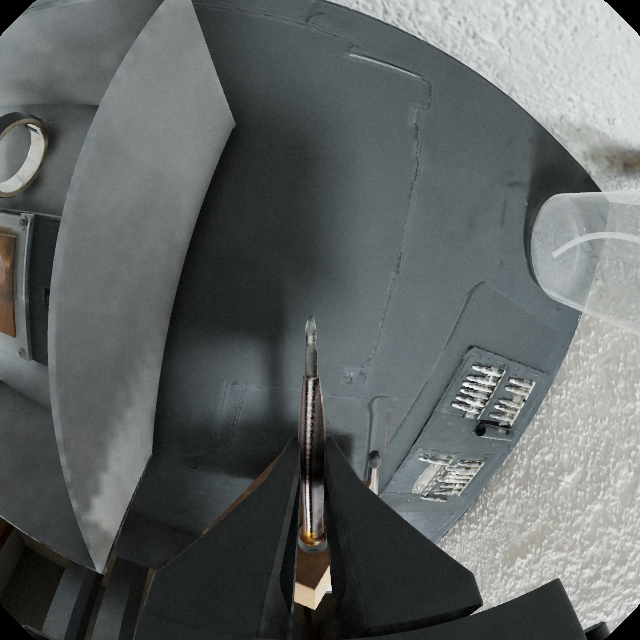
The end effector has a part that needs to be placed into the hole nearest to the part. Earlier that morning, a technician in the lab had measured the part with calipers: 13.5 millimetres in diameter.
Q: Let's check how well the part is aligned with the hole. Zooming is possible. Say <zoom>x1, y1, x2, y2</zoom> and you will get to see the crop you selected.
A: <zoom>250, 460, 350, 560</zoom>
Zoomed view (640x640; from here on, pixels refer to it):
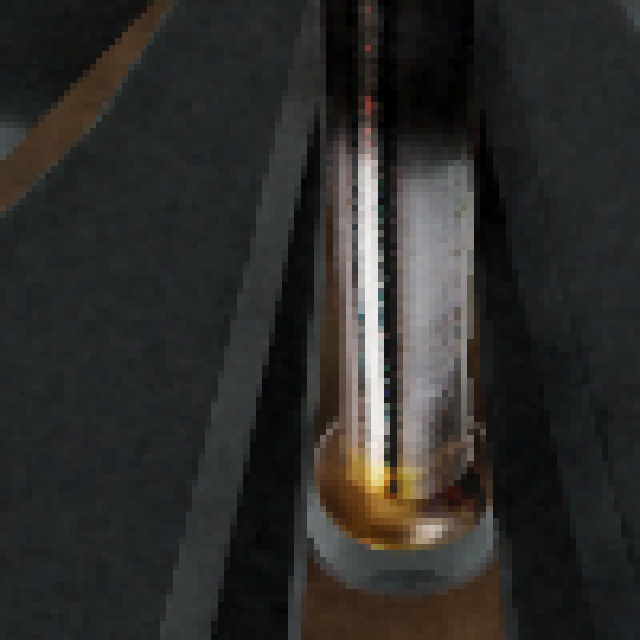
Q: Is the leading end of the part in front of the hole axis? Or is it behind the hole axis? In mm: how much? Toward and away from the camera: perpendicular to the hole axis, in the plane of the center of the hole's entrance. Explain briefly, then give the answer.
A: Leading end at [406, 488], hole at [404, 510]
Gap along the axis ≈ 1.0 mm
Pushed straight in, it lands at [406, 494]
Its miss has a component of 15.8 px away from the viewer
Scale that way ≈ 10.5 px/mm
Offset = 15.8 / 10.5 = 1.5 mm
Answer: 1.5 mm behind
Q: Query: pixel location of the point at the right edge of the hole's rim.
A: [503, 509]
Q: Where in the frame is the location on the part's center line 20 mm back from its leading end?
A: [404, 339]
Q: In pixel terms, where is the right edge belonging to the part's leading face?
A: [498, 486]
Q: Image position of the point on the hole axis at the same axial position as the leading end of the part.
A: [404, 504]
